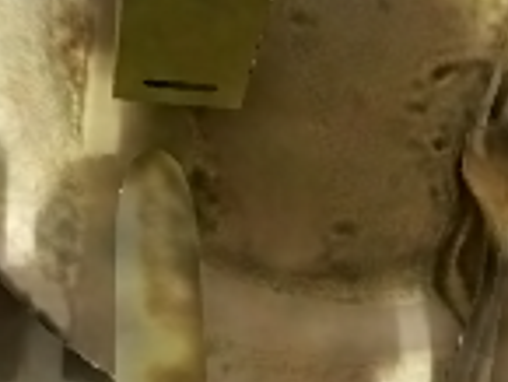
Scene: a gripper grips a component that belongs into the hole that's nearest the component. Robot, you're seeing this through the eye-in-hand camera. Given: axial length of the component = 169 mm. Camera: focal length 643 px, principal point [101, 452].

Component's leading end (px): [155, 149]
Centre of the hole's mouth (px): [180, 85]
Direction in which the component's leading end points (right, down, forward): [0.03, -0.91, 0.41]
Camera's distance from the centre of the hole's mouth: 18.6 cm
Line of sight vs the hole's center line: 36°
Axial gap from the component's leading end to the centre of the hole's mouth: 0.0238 m
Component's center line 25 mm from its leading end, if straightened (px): [155, 232]
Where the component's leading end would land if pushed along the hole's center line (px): [154, 81]
